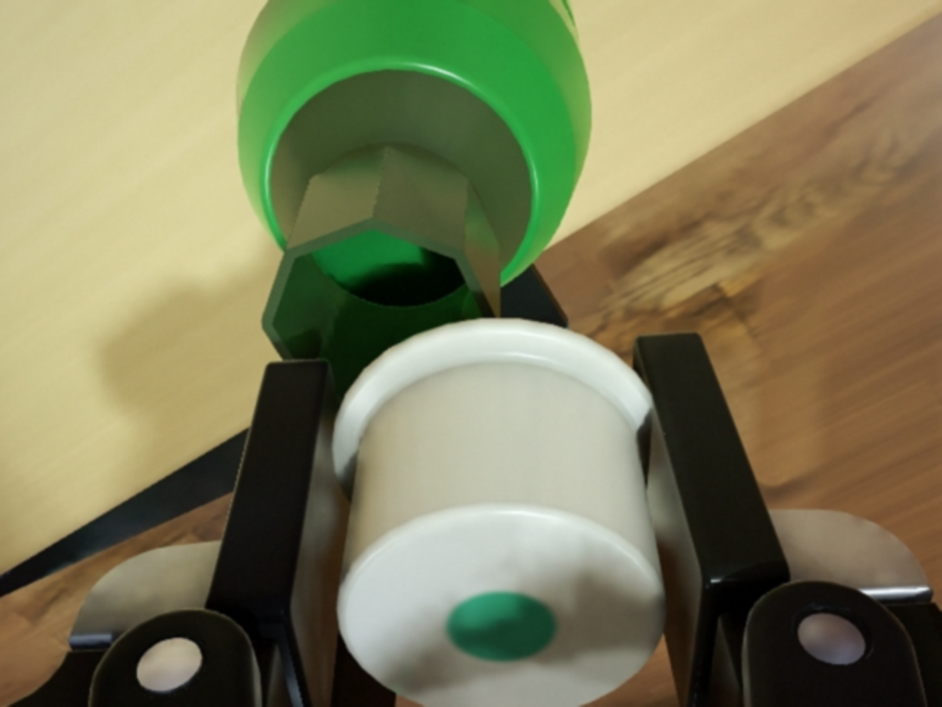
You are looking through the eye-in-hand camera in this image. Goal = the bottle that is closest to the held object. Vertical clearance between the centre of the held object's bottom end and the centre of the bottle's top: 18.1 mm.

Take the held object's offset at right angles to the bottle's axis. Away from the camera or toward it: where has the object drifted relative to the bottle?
Away from it
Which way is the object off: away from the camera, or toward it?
away
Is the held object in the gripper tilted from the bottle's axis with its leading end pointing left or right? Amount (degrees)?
left, 1°
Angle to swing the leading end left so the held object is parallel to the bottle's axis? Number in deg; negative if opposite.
-1
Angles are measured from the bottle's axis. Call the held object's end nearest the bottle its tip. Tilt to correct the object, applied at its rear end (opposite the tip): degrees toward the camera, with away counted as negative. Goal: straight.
2°
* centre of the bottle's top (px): x=379, y=325
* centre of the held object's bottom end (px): x=498, y=450
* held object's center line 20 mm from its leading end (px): x=499, y=597
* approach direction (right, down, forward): [0.02, -0.58, 0.82]
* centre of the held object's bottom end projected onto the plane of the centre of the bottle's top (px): x=498, y=354
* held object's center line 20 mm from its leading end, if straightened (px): x=498, y=592
